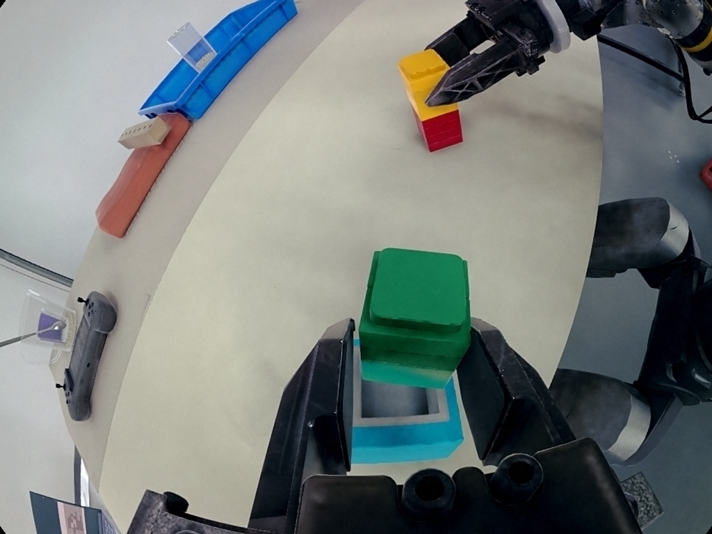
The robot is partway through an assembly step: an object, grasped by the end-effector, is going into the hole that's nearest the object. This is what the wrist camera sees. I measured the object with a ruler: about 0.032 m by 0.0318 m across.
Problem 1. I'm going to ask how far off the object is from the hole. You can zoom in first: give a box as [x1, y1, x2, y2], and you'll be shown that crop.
[280, 200, 540, 460]
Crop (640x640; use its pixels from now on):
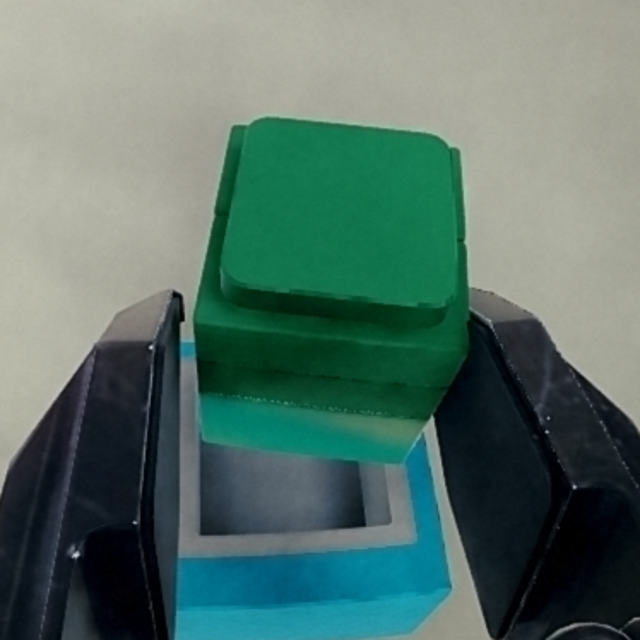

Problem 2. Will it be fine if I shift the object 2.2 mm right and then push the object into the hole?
No. That move goes the wrong way. Swing the object's back end 7 degrees farther from the camera, pivoting on its leading end. Roll it 11 degrees counterclockwise, as seen from its back end. Shift the object 2.2 mm left. Then slide it straight in.

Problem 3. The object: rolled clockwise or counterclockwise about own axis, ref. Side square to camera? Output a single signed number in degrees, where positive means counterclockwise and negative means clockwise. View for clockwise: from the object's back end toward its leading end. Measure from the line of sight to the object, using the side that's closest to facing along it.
5
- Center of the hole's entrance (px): (289, 447)
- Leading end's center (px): (313, 365)
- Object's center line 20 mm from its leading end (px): (326, 304)
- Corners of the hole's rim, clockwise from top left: (195, 373), (368, 365), (393, 524), (195, 536)
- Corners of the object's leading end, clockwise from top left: (232, 275), (410, 295), (403, 465), (201, 441)
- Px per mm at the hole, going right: 4.9
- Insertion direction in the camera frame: [0.05, 0.75, 0.66]
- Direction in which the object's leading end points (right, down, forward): [0.05, 0.66, 0.75]
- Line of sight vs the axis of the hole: 27 degrees
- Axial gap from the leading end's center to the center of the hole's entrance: 33.4 mm
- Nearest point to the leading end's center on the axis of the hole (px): (301, 356)
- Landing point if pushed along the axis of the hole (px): (298, 455)
